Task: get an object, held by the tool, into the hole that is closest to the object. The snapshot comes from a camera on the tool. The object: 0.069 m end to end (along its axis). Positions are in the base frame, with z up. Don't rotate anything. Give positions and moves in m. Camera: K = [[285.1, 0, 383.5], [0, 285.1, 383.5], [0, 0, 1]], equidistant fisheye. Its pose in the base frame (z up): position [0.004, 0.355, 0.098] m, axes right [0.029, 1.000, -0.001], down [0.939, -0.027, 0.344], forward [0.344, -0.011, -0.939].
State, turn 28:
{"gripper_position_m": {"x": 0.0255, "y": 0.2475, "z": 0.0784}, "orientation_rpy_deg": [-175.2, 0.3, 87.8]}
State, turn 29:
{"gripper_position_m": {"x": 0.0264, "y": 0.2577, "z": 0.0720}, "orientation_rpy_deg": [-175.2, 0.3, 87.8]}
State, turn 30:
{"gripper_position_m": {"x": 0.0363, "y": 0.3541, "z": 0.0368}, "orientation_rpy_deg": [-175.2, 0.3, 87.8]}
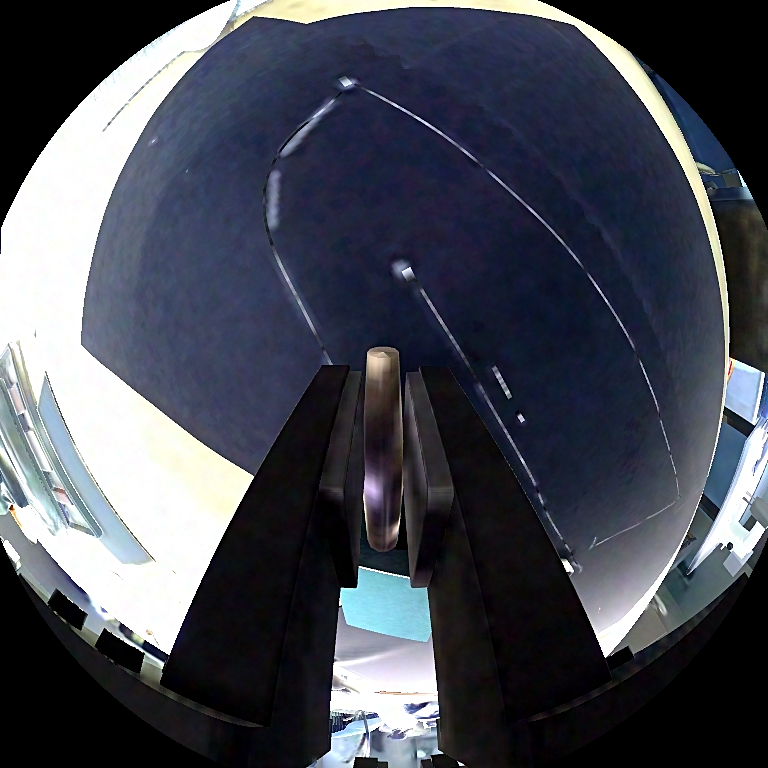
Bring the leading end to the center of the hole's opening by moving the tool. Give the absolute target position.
{"x": 0.0378, "y": 0.3607, "z": 0.0343}
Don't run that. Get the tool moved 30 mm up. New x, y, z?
{"x": 0.0363, "y": 0.3541, "z": 0.0668}
